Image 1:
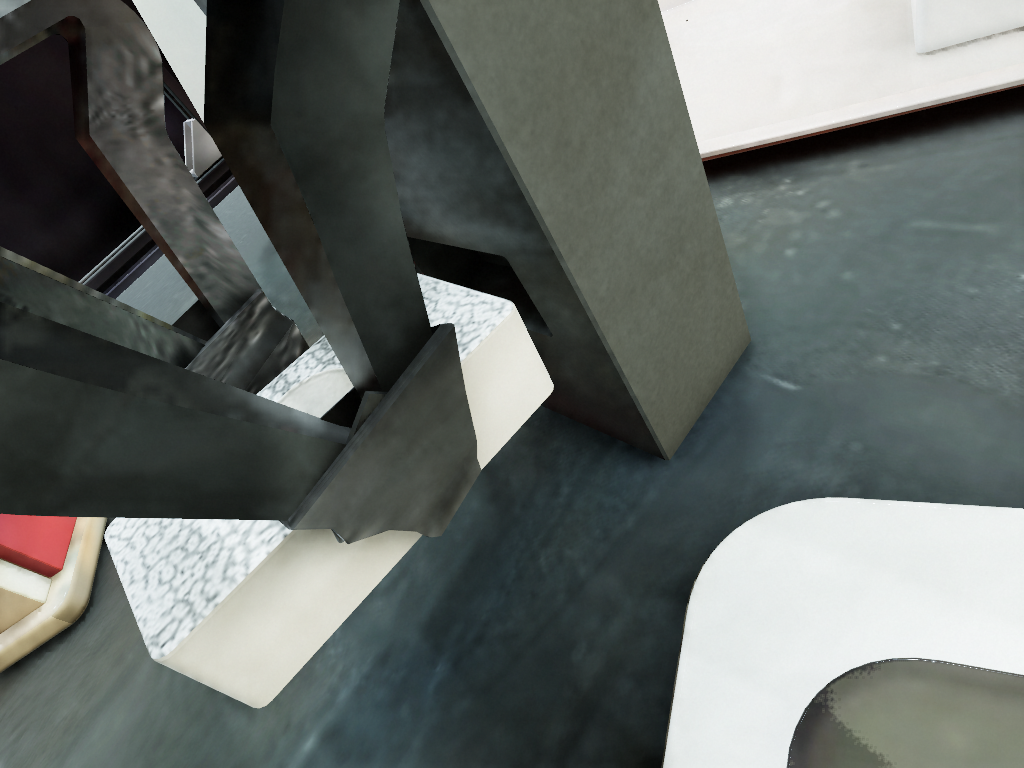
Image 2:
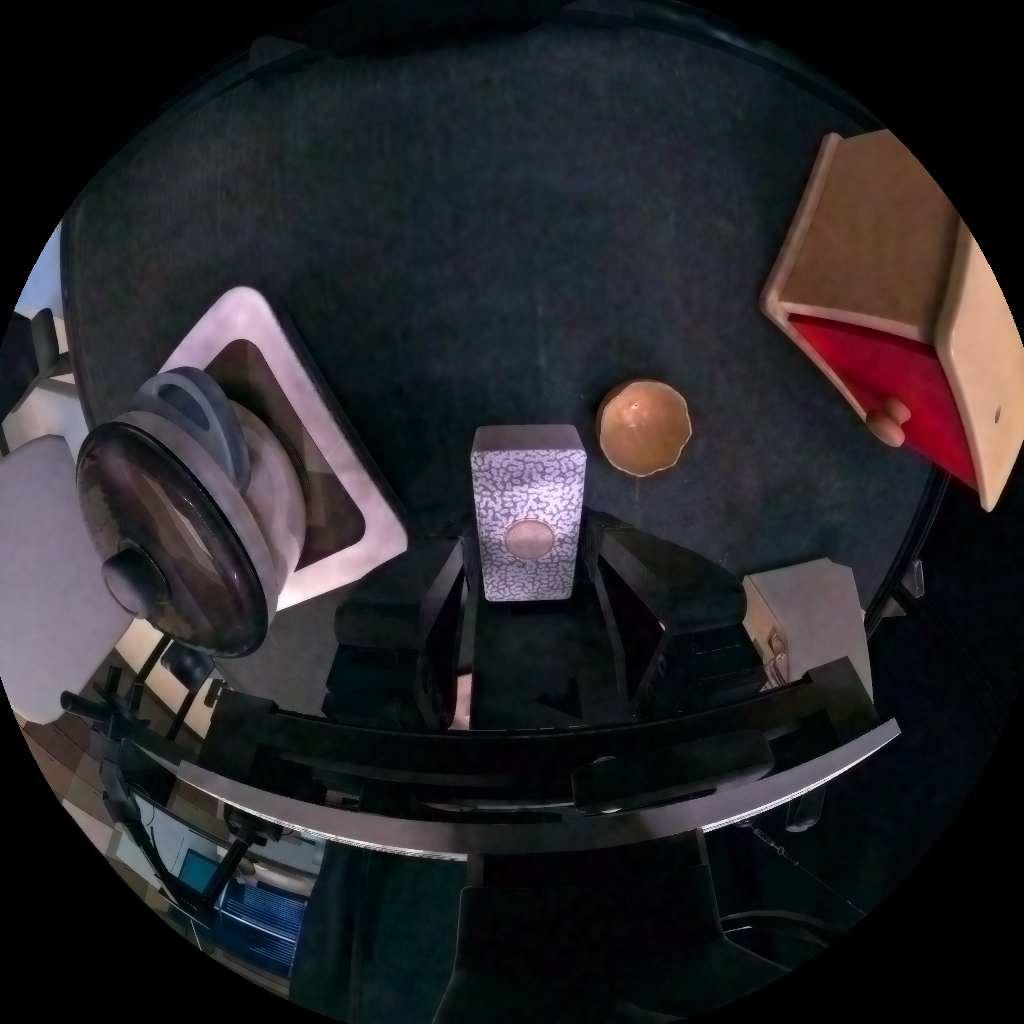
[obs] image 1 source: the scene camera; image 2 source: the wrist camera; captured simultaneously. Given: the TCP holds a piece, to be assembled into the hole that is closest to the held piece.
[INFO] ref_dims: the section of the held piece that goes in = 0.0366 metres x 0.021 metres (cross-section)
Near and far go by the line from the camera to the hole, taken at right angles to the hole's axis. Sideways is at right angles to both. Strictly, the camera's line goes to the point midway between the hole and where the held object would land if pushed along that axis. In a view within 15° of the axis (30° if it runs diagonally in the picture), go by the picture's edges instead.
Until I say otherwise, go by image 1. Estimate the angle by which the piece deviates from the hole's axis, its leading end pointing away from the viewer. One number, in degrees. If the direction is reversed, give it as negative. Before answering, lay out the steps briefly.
If it were straight, the piece would be seen about 72° from end-on
It's seen about 69° from end-on
Its back end leans 72 - 69 = 3° toward the viewer, so its leading end points away from the viewer
Final answer: 3

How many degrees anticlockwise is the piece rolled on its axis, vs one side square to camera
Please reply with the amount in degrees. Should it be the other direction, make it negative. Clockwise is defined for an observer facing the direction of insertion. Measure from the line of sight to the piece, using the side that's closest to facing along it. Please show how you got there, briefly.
Across its leading end, its midline runs from (453, 281) to (497, 361)
Square to the camera, that would run from (439, 284) to (513, 362)
So it's rolled about 36° clockwise
Final answer: -36

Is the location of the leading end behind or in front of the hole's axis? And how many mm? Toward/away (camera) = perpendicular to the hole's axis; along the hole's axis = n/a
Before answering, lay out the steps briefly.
Image 1: leading end at (476, 323), hole at (470, 283)
Image 2: leading end at (527, 583), hole at (549, 596)
Let g be the gap along the axis, d the offset away from image 1's camera, and s the offset to the right in image 1
s ≈ 6.2 mm
In image 1 it looks 4.9 mm out along the axis: 0.94 g + 0.35 d - 0.01 s = 4.9
In image 2 it looks -10.2 mm across the axis (right is positive): 0.73 d - 0.68 s = -10.2
Solving: g = 8.3 mm, d = -8.2 mm
Final answer: 8.2 mm in front

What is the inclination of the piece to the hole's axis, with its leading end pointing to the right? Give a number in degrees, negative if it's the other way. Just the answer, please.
5
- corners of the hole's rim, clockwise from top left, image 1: (393, 234), (505, 256), (555, 338), (445, 303)
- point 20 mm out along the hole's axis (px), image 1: (408, 353)
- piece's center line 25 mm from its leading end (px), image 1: (384, 413)
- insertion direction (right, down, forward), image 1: [0.60, -0.75, 0.27]
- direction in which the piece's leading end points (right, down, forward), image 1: [0.65, -0.68, 0.33]
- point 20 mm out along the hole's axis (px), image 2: (551, 562)
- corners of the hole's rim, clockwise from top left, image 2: (508, 582), (585, 578), (594, 610), (509, 615)
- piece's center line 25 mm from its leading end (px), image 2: (528, 541)
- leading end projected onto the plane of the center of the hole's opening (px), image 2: (527, 596)
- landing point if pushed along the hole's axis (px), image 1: (502, 293)
